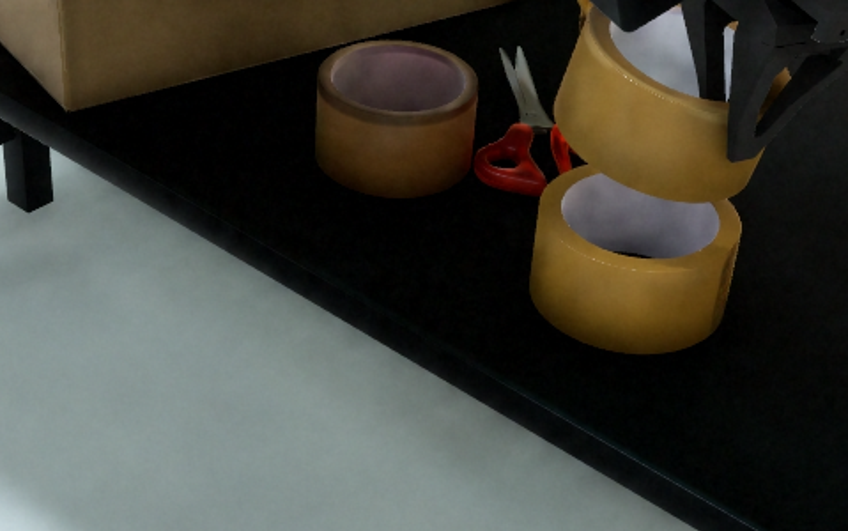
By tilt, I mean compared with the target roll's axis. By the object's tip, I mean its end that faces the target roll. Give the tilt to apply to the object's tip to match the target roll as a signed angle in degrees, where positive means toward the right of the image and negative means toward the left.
+12°
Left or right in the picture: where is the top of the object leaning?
Right
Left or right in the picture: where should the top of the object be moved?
Left
